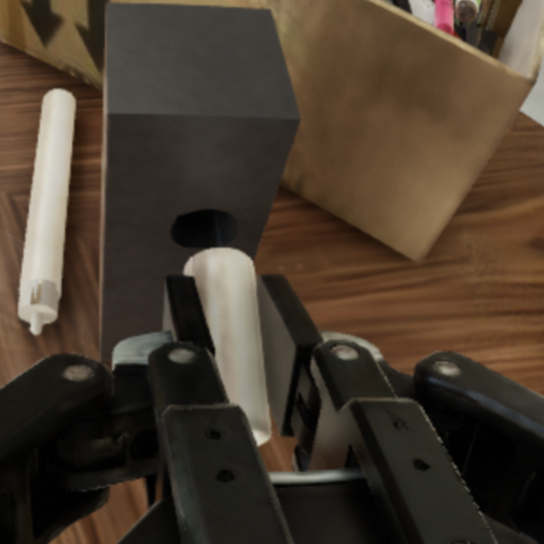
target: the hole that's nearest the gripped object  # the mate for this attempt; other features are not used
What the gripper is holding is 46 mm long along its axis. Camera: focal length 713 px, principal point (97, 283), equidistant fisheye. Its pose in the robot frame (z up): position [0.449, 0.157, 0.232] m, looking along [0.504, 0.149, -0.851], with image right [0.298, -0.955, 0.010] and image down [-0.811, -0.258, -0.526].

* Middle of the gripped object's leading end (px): (217, 264)
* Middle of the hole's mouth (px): (204, 229)
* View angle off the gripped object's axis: 58.4°
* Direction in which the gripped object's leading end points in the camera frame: [0.00, -0.86, 0.51]
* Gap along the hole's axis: 13.8 mm
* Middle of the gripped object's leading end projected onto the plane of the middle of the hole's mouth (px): (212, 219)

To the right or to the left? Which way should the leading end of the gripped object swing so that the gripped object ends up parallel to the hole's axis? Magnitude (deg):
Left, 0.4°

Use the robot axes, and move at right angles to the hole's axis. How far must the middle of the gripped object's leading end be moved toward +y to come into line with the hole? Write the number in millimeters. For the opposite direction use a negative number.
1.4

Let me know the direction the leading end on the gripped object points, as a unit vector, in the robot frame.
[0.96, 0.30, 0.02]

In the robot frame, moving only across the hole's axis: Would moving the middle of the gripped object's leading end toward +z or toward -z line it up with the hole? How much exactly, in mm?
-z, 4.5 mm

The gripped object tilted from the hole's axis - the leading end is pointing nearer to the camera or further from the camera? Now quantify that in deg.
Nearer, 1.1°

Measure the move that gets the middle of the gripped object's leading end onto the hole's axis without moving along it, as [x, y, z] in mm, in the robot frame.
[-0.4, 1.4, -4.5]

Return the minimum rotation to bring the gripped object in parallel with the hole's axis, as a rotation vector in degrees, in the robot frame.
[0, 1, 0]

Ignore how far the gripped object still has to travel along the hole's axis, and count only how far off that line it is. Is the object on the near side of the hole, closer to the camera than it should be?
Yes

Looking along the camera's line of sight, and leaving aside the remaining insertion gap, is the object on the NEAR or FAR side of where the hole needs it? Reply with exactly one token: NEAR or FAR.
NEAR
